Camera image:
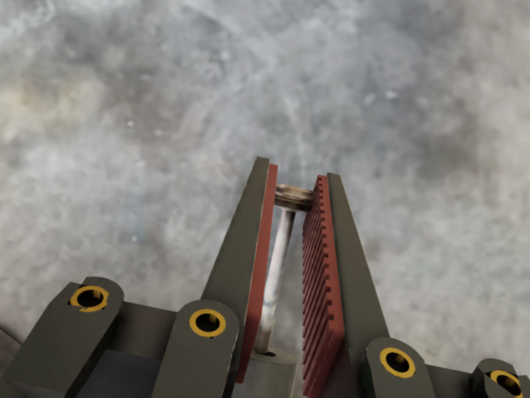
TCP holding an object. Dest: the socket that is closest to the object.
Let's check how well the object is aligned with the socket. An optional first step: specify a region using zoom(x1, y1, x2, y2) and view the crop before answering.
zoom(180, 270, 290, 380)
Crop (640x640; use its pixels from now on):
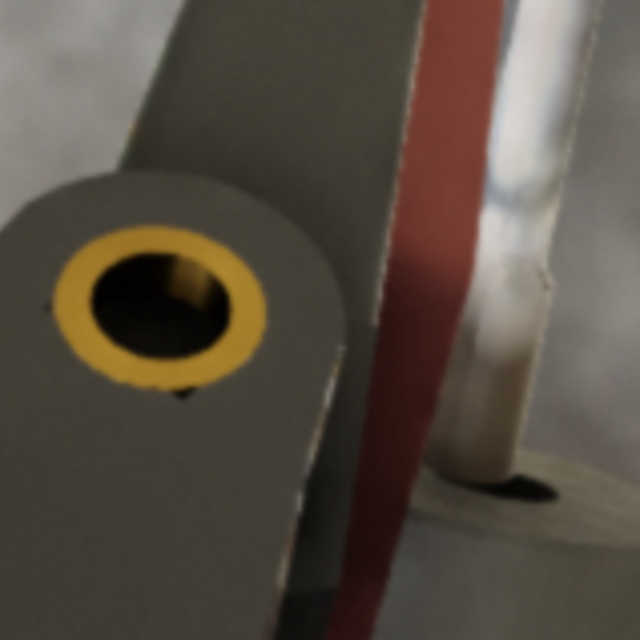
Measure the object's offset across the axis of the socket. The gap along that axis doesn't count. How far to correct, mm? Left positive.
-2.1 mm
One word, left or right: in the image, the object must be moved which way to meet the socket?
right
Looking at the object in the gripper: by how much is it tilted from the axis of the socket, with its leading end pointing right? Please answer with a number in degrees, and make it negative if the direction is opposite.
-0.7
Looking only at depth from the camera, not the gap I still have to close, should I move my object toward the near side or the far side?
Toward the far side.
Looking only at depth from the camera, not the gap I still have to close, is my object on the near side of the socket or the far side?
It's on the near side.
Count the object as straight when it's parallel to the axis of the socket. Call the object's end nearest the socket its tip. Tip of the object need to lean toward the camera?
Yes
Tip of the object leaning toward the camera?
No
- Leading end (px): (462, 462)
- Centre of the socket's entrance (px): (495, 482)
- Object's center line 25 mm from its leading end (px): (554, 34)
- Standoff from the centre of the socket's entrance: 1.6 mm
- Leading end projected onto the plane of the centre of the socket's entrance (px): (456, 491)
